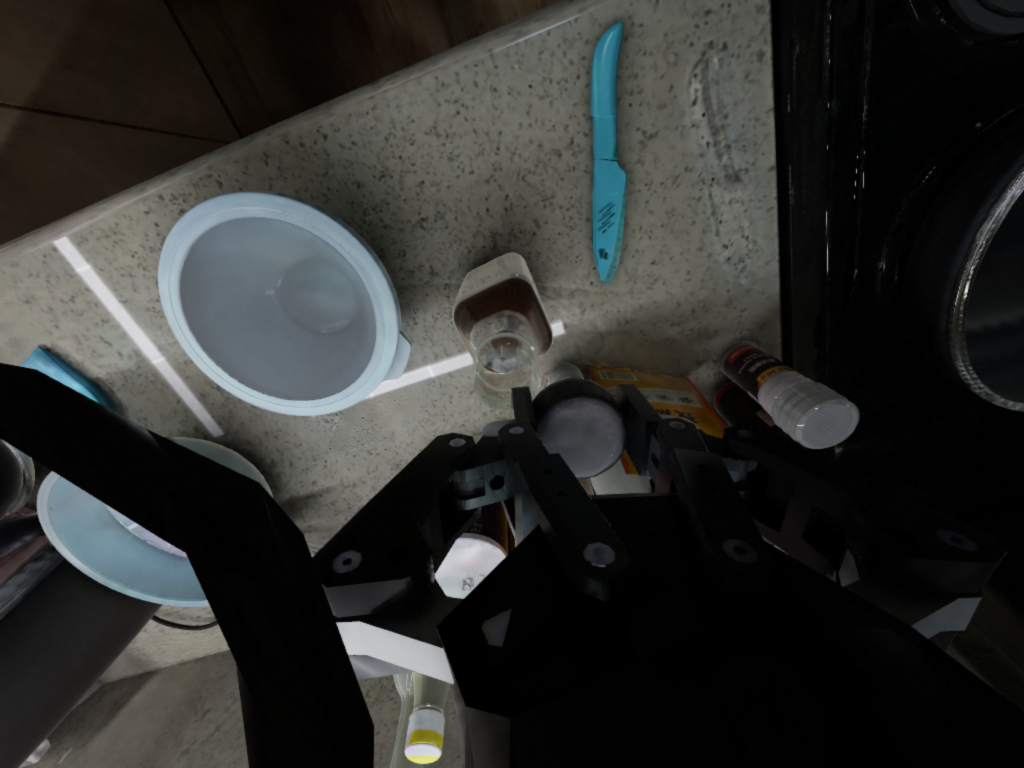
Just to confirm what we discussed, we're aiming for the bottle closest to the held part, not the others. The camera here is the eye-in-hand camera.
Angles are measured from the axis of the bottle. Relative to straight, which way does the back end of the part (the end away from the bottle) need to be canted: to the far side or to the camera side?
Far side

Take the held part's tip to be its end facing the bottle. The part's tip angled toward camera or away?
away

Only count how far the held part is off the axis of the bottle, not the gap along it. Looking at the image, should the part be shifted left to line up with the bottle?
Yes

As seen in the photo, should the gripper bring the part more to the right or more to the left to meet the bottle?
It should bring it more to the left.

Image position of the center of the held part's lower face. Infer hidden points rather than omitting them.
(572, 420)

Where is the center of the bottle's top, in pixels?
(505, 384)

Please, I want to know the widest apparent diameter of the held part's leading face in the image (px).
92

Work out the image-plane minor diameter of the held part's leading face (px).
81

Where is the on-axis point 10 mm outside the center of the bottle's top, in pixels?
(506, 393)

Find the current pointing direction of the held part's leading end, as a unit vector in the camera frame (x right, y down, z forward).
[-0.03, -0.35, 0.94]

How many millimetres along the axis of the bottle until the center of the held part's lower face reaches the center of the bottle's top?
43.0 mm

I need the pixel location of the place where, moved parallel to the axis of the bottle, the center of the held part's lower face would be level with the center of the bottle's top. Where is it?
(558, 377)
